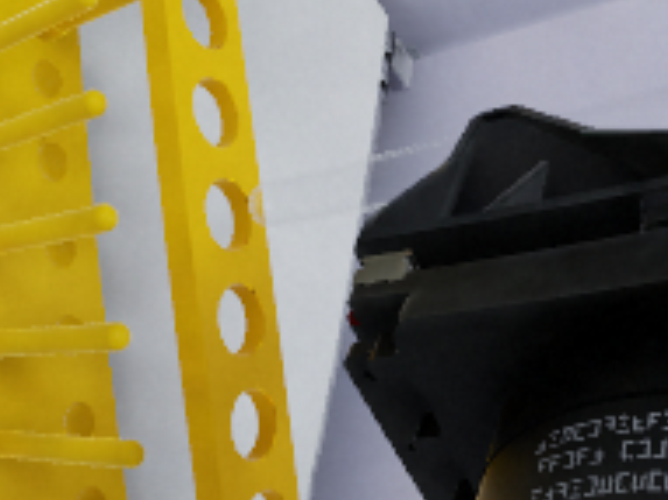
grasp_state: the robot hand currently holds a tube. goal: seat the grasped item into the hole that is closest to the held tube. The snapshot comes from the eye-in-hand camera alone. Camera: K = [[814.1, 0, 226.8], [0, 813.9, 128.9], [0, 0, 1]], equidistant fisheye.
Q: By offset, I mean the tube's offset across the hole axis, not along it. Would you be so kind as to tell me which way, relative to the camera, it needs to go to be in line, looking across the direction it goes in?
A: Toward the camera
